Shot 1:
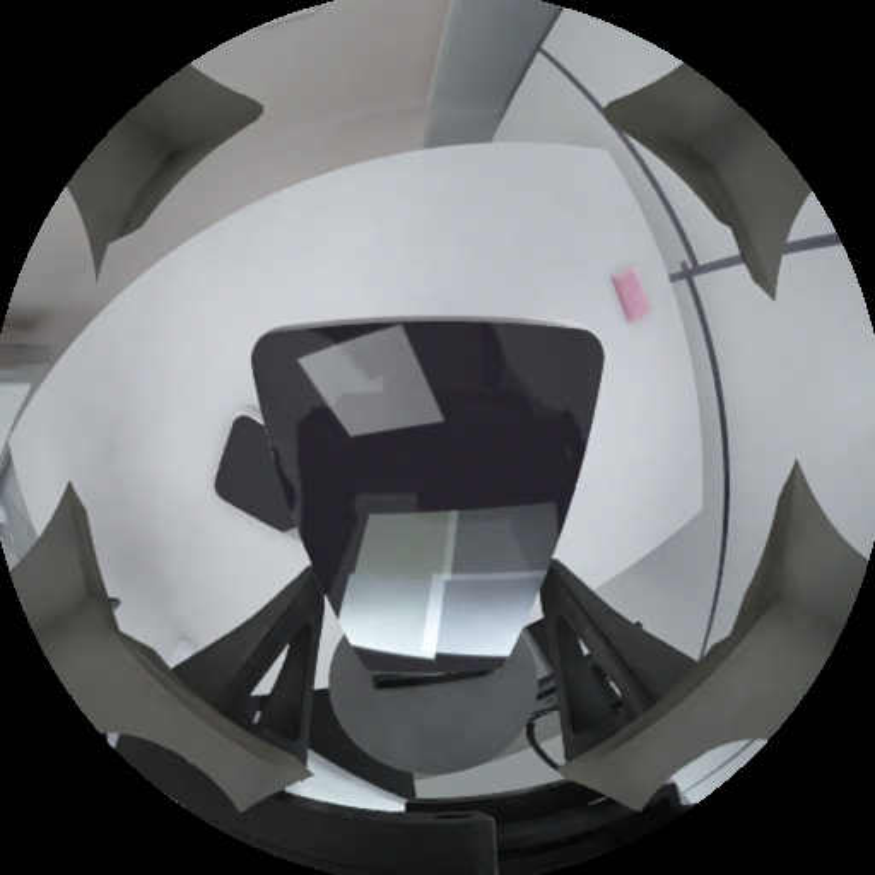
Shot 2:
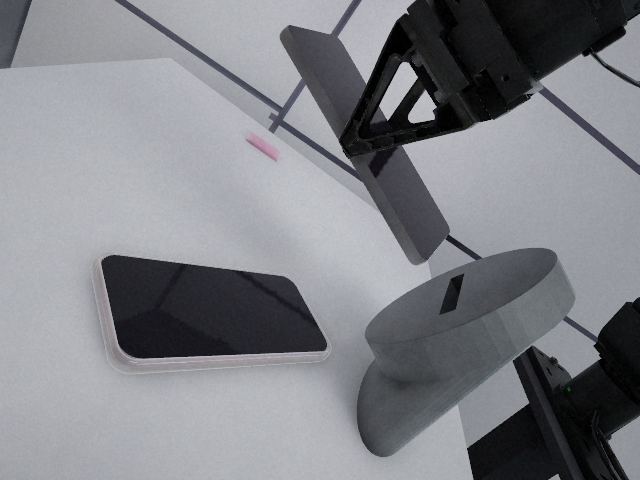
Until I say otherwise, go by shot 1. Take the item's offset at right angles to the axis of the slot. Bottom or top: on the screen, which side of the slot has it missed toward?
bottom
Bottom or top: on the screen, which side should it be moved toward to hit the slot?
top
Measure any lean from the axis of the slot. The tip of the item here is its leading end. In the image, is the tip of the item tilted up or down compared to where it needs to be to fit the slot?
down
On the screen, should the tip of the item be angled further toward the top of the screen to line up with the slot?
Yes
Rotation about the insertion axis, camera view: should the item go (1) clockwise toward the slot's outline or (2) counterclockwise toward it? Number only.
2
